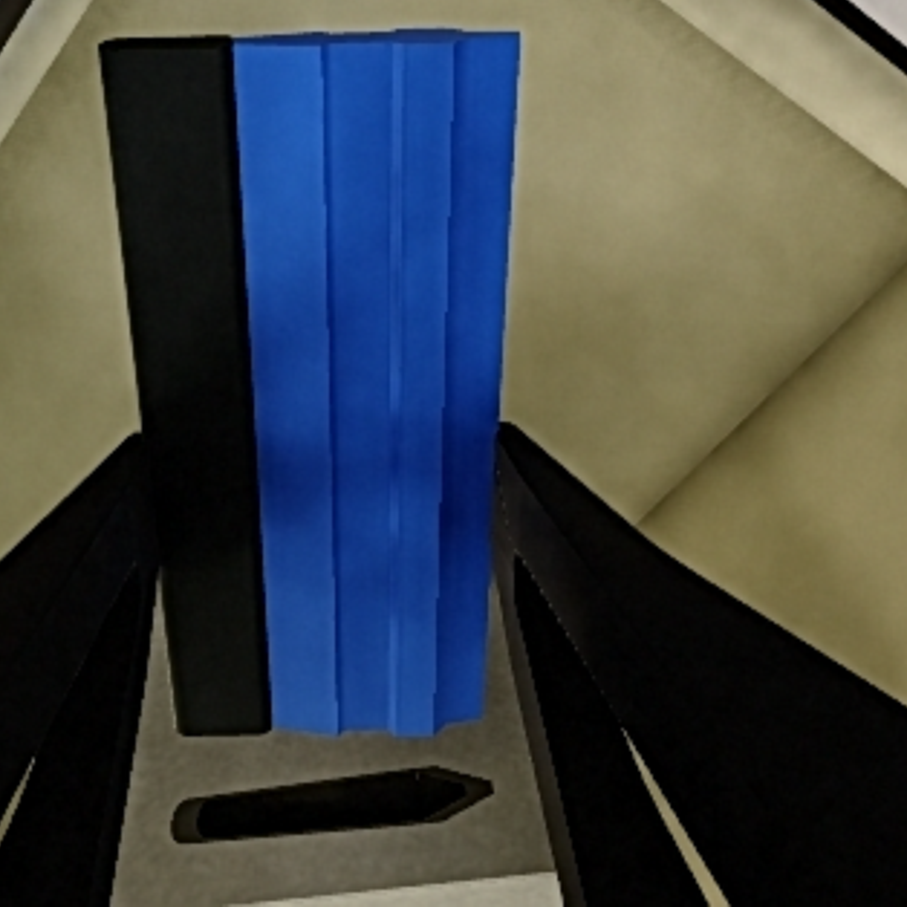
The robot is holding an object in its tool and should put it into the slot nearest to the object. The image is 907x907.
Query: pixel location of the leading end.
x=327, y=717
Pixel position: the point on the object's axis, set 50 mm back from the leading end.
x=319, y=424
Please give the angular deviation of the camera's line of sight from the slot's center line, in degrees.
31°
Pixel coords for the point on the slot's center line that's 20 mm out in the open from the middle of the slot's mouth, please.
x=309, y=719
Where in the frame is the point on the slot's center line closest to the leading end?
x=295, y=661
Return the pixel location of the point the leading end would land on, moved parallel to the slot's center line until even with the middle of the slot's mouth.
x=361, y=865
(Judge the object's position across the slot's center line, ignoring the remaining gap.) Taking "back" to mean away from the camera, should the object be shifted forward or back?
back
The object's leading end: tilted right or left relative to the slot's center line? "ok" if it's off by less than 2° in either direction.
Left
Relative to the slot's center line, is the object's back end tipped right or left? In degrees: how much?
Right, 8°
